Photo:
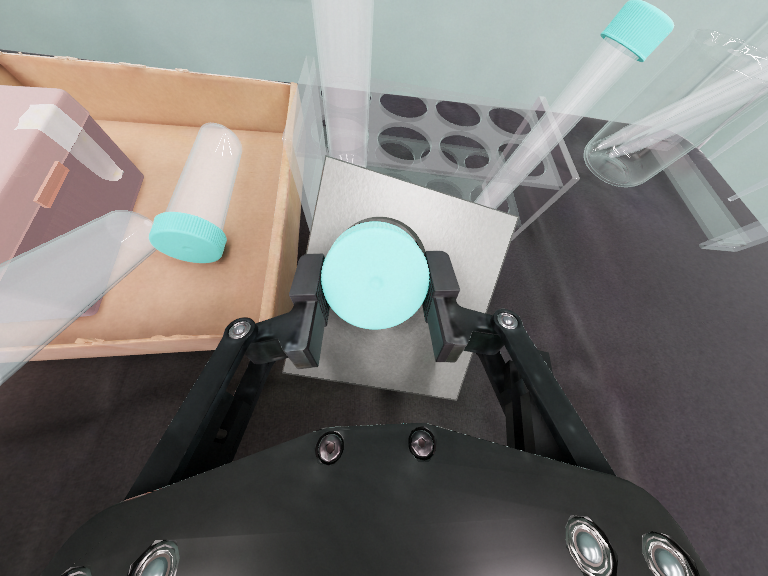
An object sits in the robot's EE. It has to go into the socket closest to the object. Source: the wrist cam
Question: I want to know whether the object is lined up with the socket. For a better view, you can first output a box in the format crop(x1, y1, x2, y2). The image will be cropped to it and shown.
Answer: crop(280, 130, 480, 330)
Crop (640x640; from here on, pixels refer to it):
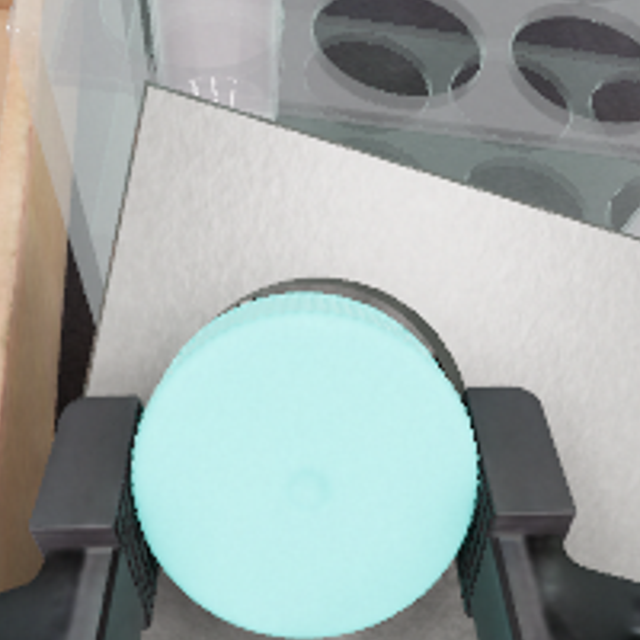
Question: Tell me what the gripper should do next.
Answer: Swing the object's back end 4 degrees right and 10 degrees up in the image, pivoting on its leading end. Shift the object 3.1 mm right. Then guide it straight in.
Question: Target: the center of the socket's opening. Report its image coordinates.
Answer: (321,437)
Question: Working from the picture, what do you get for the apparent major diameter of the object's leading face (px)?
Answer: 310 px
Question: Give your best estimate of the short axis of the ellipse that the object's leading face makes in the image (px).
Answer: 297 px
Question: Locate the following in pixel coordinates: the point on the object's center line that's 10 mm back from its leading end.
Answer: (306,482)
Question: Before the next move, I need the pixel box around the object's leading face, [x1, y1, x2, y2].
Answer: [149, 293, 459, 591]
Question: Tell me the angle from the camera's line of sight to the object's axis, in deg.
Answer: 17 degrees
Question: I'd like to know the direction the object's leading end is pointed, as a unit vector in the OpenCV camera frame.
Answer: [-0.05, -0.35, 0.93]
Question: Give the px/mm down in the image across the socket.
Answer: 7.7
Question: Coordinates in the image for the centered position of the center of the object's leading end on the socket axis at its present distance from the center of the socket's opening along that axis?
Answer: (333,448)
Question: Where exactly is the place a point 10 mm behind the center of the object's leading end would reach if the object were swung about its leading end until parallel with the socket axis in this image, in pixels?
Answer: (313,465)
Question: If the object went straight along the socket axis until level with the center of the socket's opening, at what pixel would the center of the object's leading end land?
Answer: (297,442)
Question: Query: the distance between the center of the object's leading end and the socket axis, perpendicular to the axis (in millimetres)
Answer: 3.2 mm
